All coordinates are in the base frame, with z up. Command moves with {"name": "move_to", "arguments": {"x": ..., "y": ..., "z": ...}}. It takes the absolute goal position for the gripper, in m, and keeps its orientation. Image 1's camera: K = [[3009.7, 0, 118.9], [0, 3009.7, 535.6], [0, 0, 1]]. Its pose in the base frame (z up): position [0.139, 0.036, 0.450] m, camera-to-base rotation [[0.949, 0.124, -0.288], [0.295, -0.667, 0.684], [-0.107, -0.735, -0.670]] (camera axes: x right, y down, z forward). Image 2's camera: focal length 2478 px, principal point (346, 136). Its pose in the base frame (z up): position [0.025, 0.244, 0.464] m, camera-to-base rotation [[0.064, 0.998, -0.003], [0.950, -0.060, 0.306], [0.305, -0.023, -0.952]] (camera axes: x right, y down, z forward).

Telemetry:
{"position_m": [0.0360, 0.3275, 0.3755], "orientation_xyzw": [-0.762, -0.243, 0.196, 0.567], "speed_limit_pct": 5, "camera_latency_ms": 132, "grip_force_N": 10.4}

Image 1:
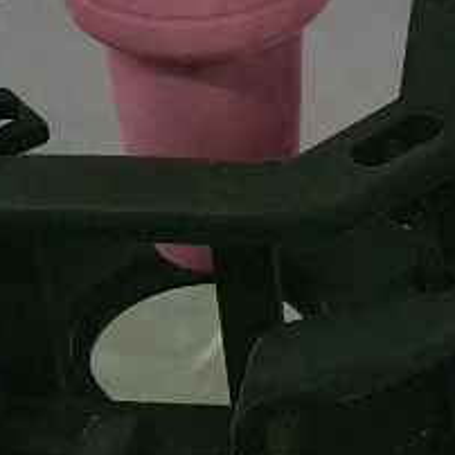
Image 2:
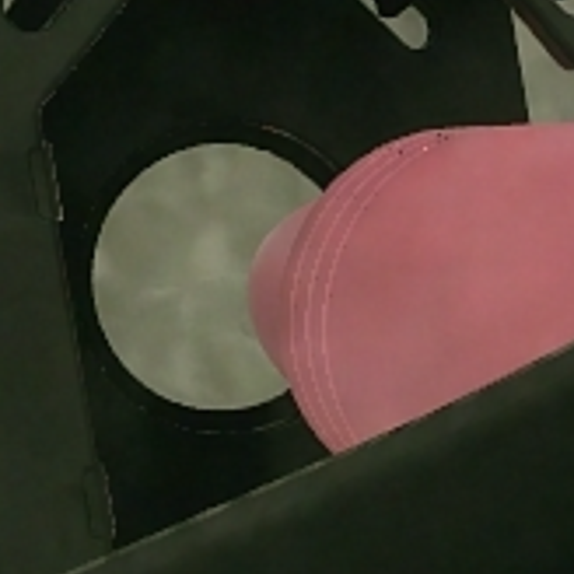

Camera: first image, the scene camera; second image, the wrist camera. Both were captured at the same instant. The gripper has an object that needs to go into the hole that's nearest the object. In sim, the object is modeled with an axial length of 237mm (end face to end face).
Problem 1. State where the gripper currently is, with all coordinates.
[0.0360, 0.3275, 0.3755]
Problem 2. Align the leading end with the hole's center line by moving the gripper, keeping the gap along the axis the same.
{"name": "move_to", "arguments": {"x": 0.0342, "y": 0.3204, "z": 0.3755}}
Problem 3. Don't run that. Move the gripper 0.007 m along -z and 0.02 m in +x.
{"name": "move_to", "arguments": {"x": 0.0560, "y": 0.3275, "z": 0.3685}}
